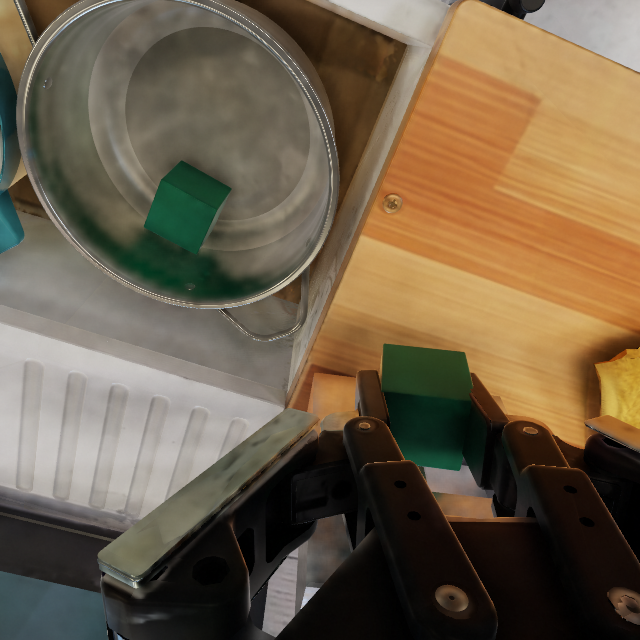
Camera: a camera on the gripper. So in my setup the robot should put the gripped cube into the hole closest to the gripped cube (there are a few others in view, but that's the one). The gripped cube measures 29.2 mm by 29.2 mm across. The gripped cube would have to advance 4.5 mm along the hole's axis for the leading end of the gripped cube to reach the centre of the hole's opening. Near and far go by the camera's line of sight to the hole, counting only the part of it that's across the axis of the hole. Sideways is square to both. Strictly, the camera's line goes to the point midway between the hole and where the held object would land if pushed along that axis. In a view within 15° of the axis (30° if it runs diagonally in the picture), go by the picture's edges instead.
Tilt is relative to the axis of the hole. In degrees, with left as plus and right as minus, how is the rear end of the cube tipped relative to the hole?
+7°

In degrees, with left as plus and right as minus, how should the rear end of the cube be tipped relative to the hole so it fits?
-7°

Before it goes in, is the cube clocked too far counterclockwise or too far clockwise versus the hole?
clockwise

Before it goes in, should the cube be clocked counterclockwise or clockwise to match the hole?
counterclockwise

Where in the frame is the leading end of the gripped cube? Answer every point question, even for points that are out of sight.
(414, 436)

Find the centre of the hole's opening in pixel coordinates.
(462, 461)

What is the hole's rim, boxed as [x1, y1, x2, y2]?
[414, 426, 517, 501]

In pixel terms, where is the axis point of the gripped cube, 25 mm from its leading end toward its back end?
(424, 380)

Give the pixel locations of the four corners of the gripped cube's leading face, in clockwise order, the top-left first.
(375, 406), (451, 415), (460, 472), (371, 460)

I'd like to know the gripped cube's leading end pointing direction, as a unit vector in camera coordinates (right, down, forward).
[-0.04, 0.88, 0.48]

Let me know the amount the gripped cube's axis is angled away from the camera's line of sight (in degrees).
49 degrees

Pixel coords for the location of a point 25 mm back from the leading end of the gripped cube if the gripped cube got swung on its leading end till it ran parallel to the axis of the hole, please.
(432, 382)
